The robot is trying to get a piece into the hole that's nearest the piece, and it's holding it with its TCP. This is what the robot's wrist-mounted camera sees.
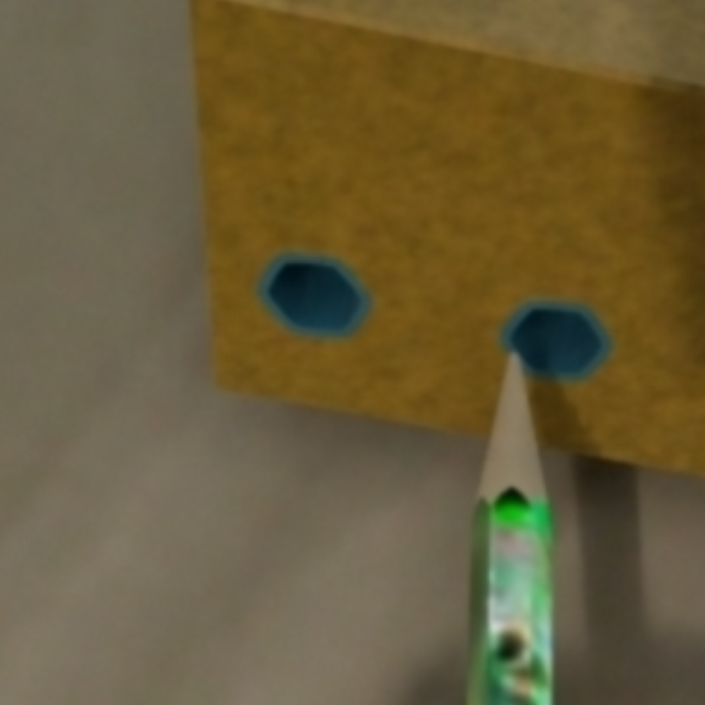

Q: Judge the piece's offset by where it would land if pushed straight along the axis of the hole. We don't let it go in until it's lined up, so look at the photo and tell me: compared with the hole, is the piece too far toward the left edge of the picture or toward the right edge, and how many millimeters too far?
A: Toward the left edge, 4.0 mm
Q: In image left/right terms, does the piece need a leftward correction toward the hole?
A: No
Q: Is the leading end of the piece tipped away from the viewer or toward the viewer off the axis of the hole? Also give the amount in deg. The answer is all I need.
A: toward, 3 deg
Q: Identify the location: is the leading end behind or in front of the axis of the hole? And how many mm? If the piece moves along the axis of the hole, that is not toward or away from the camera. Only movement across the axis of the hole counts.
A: in front, 3.9 mm
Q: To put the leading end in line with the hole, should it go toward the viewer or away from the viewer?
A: away
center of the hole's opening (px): [556, 342]
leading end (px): [514, 356]
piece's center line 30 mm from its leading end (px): [510, 618]
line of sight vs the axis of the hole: 46 deg
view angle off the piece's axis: 51 deg
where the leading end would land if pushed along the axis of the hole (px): [520, 308]
